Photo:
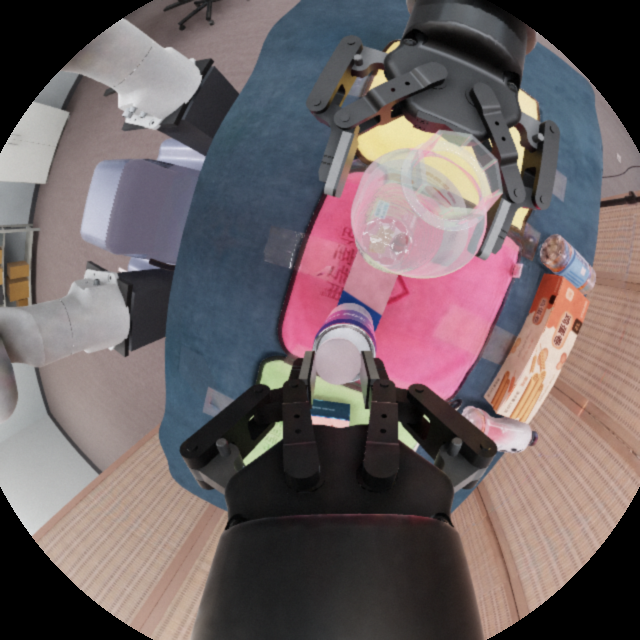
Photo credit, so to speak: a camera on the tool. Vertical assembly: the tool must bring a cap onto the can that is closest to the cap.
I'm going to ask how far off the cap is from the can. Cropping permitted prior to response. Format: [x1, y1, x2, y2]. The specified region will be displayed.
[290, 300, 390, 400]
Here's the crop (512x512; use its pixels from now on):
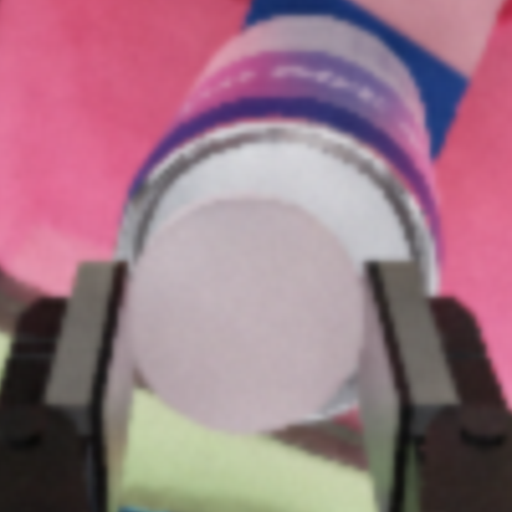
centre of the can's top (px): [275, 275]
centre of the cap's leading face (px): [242, 303]
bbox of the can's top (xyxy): [139, 143, 411, 398]
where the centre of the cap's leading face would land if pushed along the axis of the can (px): [253, 261]
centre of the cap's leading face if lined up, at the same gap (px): [265, 318]
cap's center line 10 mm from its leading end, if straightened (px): [235, 330]
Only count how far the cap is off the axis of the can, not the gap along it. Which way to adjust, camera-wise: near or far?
Far.
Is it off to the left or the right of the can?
left
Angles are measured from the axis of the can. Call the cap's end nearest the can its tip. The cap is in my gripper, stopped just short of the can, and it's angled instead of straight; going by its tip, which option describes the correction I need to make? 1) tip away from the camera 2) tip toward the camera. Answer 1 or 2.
2
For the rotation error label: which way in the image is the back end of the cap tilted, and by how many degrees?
Right, 5°
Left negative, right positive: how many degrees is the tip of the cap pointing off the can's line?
-5°
